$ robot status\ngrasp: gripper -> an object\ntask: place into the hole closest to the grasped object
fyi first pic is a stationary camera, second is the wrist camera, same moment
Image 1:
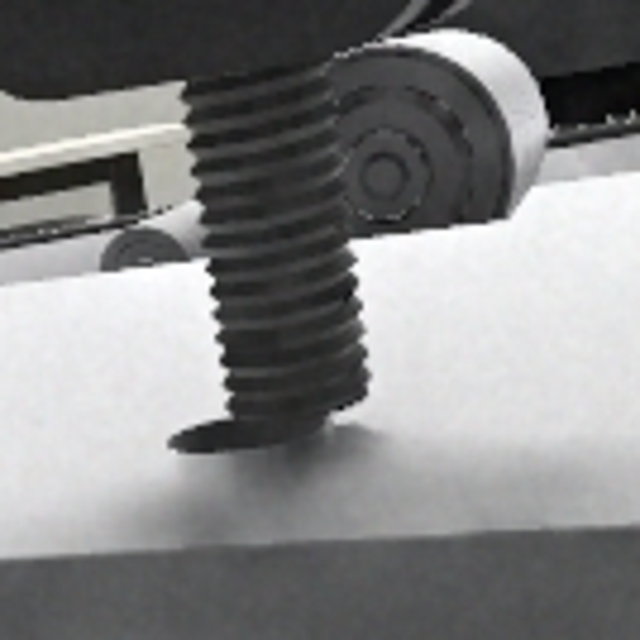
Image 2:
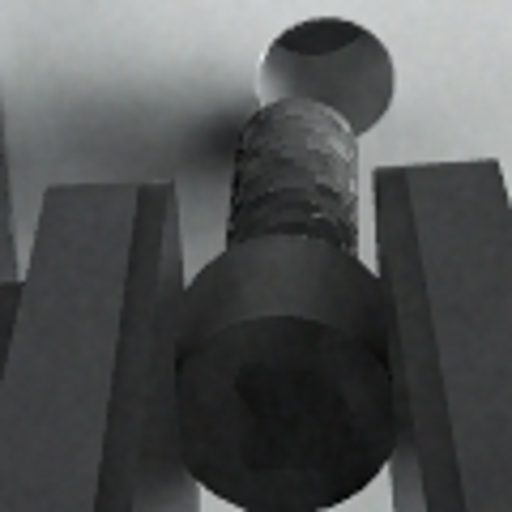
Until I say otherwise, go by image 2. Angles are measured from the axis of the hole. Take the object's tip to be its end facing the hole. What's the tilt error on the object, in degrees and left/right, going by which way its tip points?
4° right
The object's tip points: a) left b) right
b
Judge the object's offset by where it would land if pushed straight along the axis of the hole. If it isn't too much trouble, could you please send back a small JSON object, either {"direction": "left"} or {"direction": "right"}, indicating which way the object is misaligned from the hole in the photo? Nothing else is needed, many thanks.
{"direction": "left"}
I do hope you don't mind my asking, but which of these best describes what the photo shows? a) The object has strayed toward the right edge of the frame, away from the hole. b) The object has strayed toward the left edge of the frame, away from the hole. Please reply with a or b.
b
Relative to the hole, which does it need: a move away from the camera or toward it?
toward
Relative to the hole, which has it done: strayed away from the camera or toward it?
away
